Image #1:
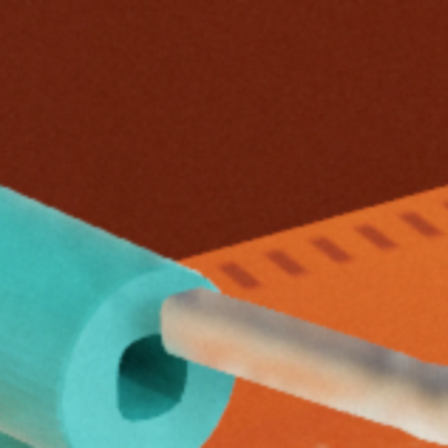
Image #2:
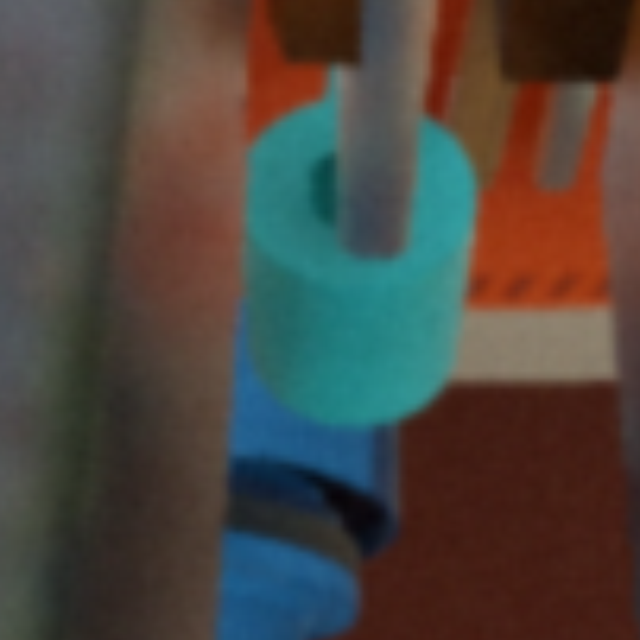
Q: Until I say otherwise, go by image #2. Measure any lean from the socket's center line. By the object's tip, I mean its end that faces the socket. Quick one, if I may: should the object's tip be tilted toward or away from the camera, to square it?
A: Toward

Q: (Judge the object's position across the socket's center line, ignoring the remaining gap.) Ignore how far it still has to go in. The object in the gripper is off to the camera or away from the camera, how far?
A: To the camera, 6.9 mm.

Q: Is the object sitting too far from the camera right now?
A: No

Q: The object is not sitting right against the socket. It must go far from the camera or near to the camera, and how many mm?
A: Far from the camera, by 6.9 mm.

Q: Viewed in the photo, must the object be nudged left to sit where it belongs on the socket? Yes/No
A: Yes
